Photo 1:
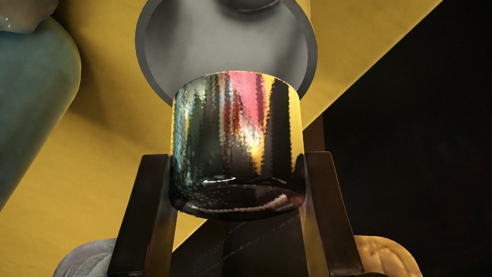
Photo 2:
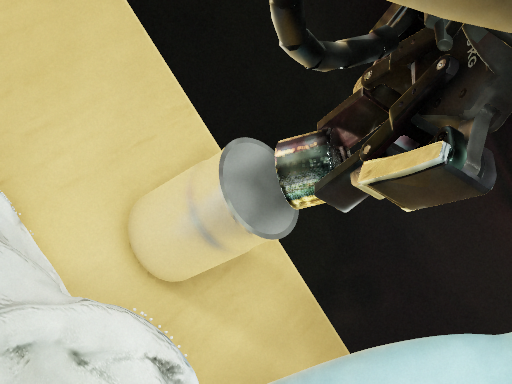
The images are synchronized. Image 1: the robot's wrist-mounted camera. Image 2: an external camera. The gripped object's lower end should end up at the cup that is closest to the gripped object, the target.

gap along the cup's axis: 16 mm
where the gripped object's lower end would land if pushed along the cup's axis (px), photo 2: x=268, y=185
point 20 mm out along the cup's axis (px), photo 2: x=285, y=174
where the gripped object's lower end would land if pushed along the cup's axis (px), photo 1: x=241, y=74
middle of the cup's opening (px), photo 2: x=259, y=188

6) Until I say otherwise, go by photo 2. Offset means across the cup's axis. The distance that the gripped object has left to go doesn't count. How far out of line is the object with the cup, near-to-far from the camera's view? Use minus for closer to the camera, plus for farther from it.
+7 mm
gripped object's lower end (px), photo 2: x=288, y=175
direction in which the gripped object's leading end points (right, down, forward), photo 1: [-0.02, -0.91, 0.42]

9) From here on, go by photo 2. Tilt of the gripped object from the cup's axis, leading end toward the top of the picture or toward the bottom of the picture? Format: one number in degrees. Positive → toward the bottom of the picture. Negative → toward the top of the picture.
-12.3

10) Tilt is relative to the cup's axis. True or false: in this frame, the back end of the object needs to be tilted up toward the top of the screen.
True
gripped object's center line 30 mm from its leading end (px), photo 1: x=237, y=202
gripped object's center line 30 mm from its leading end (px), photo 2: x=341, y=161
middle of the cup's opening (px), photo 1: x=225, y=59
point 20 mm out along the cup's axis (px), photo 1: x=216, y=97
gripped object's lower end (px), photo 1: x=236, y=104

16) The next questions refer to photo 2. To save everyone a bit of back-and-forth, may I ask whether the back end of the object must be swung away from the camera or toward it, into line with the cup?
Toward

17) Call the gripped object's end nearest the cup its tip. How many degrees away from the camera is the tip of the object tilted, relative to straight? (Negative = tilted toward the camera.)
-18.8°
